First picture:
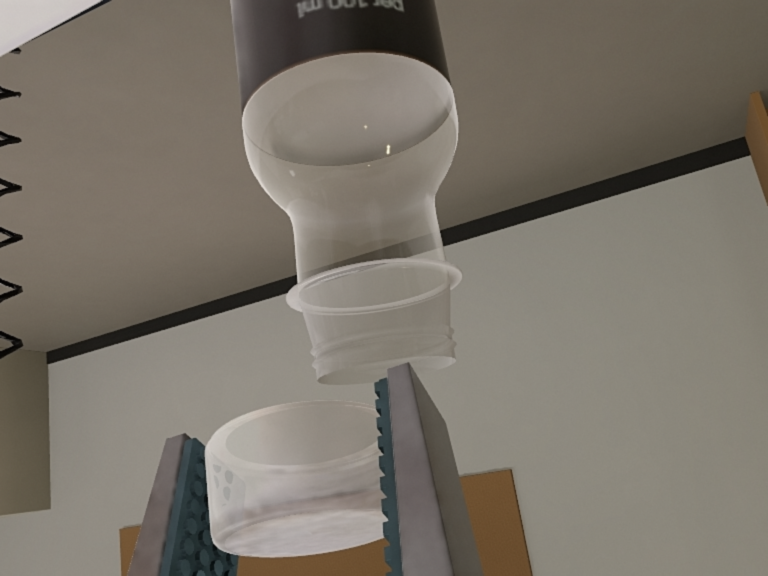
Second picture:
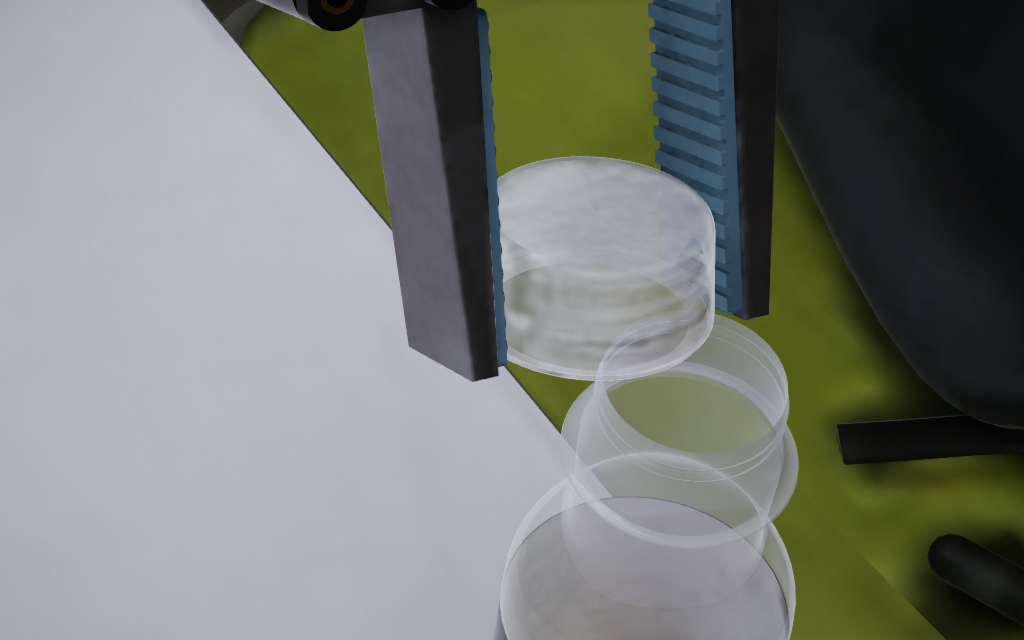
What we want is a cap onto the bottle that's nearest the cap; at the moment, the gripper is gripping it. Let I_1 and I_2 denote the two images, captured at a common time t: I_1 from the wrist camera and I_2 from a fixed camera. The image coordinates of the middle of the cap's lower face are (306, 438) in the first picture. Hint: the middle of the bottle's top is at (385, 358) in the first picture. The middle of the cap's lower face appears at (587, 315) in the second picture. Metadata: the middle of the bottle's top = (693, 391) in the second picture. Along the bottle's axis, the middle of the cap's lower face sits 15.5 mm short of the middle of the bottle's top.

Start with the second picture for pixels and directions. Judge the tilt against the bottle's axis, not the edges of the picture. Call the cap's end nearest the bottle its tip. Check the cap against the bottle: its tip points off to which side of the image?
Right
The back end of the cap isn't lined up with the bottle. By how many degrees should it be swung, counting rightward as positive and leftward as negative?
+6°
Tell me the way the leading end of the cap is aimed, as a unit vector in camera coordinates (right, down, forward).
[-0.06, 0.85, 0.53]
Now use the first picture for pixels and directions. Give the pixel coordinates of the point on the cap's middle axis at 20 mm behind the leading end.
(313, 534)
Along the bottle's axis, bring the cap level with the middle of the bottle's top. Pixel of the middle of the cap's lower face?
(297, 367)
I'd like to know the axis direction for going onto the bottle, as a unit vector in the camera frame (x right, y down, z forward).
[-0.15, -0.95, 0.27]
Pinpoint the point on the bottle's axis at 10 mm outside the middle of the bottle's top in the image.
(391, 401)
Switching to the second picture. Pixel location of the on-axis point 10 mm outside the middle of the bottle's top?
(701, 353)
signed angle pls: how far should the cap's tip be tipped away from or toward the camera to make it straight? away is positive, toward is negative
+16°
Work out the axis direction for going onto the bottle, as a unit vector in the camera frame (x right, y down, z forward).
[-0.11, 0.66, 0.74]
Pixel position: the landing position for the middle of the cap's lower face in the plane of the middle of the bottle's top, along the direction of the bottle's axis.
(576, 375)
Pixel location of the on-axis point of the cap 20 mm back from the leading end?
(595, 212)
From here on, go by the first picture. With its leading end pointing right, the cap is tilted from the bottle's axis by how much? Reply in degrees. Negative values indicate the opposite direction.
1
